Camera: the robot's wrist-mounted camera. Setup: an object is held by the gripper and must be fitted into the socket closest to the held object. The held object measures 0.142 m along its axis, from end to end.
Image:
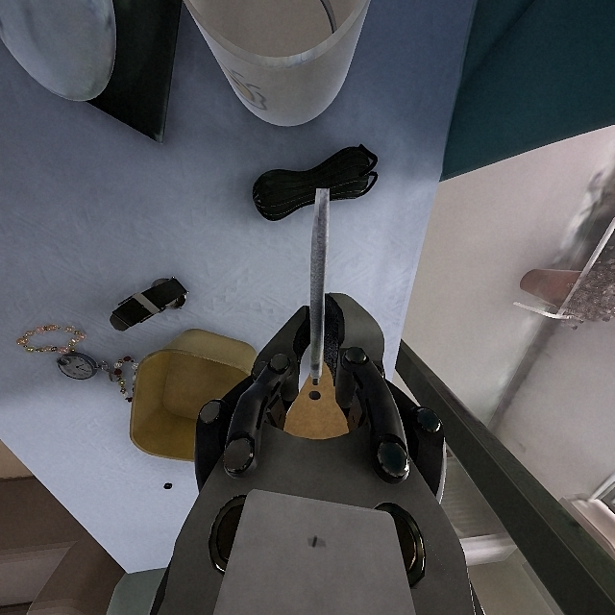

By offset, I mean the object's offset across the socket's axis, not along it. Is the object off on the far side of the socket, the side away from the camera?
No
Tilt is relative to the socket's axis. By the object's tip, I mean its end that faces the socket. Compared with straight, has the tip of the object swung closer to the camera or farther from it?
farther
